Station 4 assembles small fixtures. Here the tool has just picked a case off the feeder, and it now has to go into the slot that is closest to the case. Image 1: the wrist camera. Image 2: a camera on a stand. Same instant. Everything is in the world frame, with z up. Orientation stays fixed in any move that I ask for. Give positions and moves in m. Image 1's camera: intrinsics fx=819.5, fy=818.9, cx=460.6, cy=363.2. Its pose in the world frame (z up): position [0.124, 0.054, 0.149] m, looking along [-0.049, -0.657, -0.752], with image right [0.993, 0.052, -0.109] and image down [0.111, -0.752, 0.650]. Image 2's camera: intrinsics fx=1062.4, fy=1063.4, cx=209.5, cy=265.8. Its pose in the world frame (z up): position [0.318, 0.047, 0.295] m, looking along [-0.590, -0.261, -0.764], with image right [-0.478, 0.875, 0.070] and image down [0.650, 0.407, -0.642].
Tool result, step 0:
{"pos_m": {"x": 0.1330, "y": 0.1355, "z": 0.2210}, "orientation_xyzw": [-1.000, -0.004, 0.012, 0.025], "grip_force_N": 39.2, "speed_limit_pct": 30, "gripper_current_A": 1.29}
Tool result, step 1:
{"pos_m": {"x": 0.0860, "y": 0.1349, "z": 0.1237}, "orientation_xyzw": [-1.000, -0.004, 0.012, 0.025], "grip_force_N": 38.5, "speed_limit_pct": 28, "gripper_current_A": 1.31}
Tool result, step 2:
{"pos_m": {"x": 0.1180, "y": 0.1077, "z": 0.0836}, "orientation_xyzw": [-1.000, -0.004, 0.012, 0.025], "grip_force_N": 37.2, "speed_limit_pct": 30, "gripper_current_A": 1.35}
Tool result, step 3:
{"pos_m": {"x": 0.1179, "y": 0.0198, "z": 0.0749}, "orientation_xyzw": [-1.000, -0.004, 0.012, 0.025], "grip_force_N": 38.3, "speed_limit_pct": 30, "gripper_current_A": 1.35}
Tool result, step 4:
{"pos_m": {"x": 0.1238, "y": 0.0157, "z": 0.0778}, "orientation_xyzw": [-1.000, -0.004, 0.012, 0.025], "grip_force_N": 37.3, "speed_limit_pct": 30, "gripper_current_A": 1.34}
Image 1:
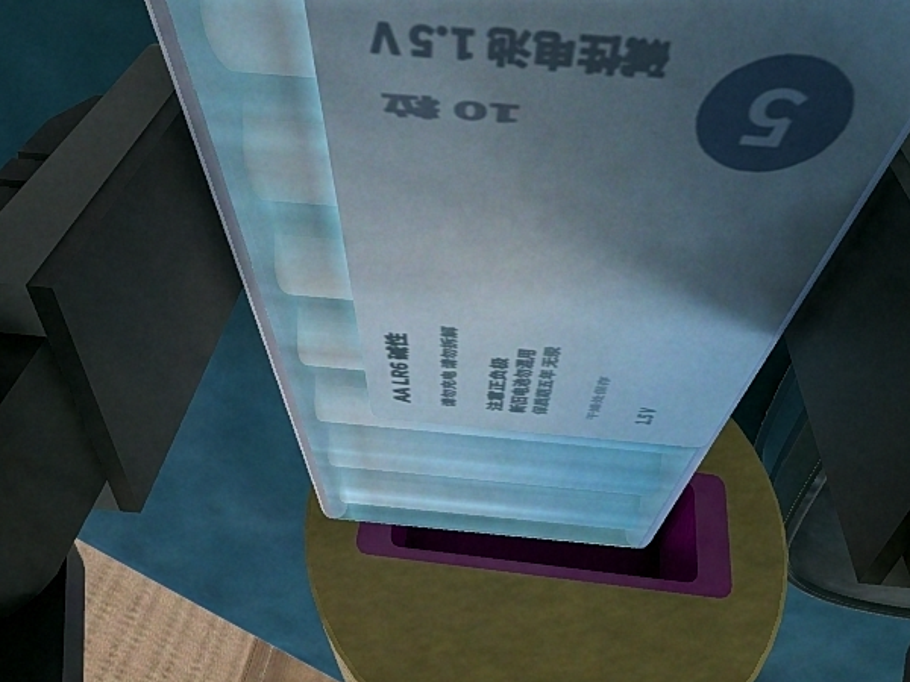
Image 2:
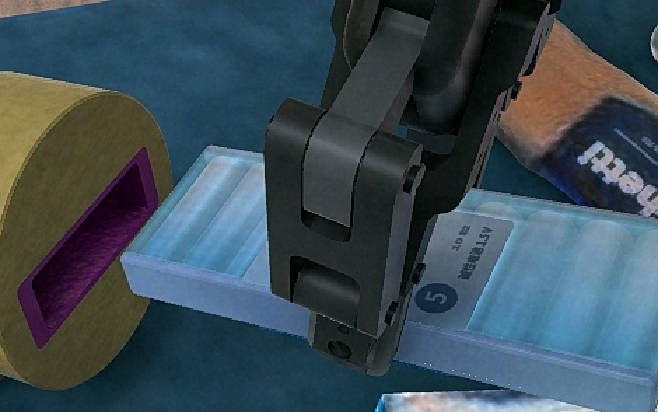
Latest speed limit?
30%

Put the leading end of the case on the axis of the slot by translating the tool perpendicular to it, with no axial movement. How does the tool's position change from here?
{"x": 0.0118, "y": 0.0020, "z": -0.0075}
